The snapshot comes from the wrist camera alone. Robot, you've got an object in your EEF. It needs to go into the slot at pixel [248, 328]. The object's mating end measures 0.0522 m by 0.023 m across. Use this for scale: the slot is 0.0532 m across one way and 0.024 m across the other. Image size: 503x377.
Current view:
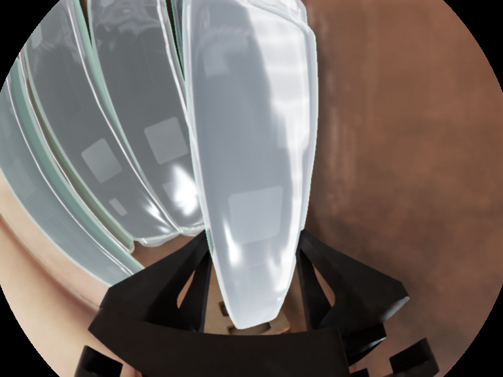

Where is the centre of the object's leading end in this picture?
[254, 317]
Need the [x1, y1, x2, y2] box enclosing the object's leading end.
[232, 304, 276, 329]
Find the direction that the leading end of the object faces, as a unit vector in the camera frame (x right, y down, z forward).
[0.02, 0.87, 0.49]
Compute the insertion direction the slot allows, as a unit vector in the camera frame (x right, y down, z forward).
[0.09, 0.80, 0.60]
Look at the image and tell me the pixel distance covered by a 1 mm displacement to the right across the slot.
0.8
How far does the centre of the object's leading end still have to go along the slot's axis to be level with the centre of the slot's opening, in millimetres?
Hard to tell when looking along the axis: about 10 to 35 mm. A look from the side would settle it.
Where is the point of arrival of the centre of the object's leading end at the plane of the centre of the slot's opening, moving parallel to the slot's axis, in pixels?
[255, 319]
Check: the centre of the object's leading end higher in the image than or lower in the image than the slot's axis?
higher
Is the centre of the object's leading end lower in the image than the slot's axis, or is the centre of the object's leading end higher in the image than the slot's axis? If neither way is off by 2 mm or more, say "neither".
higher
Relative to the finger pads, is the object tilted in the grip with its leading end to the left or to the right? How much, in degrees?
right, 1°
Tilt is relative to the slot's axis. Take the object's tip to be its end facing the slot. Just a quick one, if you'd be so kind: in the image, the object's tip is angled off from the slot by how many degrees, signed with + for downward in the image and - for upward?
+8°
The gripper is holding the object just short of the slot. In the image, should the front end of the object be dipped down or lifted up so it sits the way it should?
up
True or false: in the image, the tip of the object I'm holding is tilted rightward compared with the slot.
False
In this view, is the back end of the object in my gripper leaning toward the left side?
No
